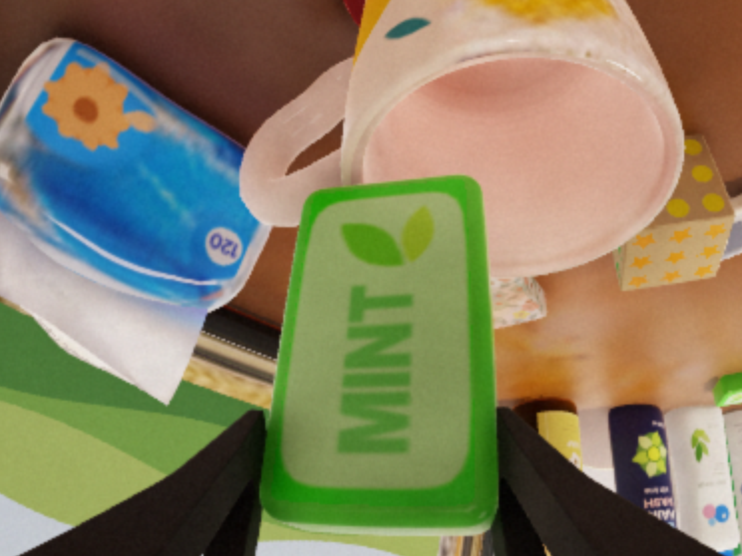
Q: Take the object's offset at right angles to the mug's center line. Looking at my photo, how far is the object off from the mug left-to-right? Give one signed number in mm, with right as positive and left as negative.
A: -32.3 mm
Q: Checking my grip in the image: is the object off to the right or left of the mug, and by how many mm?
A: Left, 32.3 mm
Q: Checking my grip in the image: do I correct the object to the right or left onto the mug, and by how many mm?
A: Right, 32.3 mm
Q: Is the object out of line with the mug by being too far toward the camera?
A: No
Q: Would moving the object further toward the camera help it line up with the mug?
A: Yes
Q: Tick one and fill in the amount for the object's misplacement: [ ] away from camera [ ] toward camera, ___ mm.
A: Away from camera, 3.5 mm
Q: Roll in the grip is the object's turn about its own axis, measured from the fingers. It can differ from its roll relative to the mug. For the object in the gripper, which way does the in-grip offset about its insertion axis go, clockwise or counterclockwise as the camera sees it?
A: counterclockwise
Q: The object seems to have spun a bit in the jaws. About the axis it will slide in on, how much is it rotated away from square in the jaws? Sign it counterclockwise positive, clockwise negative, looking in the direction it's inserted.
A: 14°
